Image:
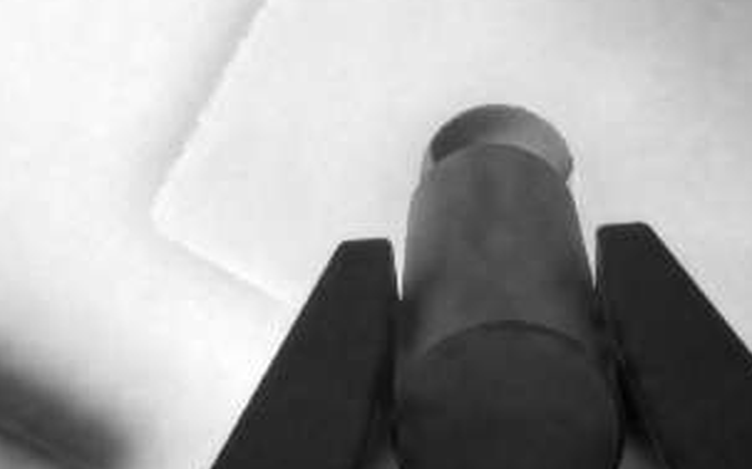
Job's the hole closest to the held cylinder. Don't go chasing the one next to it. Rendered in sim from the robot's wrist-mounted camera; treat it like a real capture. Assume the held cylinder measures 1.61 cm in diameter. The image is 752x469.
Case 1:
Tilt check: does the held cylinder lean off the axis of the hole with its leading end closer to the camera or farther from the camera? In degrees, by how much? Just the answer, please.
Farther, 1°

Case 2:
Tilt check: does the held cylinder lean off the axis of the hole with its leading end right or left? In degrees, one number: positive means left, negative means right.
4

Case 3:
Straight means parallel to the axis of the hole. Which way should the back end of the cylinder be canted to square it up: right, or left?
It should be canted left.

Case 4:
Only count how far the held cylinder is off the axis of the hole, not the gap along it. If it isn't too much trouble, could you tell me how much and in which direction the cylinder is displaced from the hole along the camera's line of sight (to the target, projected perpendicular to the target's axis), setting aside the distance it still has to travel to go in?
3.2 mm toward the camera

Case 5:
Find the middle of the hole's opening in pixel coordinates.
x=498, y=180

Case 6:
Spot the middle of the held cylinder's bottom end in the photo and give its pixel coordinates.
x=492, y=224

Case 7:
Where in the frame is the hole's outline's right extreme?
x=576, y=191

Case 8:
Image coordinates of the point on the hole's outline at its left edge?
x=421, y=169

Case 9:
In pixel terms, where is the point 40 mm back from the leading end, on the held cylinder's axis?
x=504, y=384

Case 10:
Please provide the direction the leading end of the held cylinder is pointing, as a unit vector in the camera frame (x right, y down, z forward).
[0.01, -0.22, 0.98]

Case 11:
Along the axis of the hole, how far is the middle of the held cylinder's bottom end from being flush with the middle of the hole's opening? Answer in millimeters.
25.7 mm

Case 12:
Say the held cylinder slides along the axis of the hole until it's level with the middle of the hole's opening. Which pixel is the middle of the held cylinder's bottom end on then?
x=502, y=151

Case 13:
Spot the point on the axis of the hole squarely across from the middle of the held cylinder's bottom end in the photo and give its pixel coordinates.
x=488, y=257
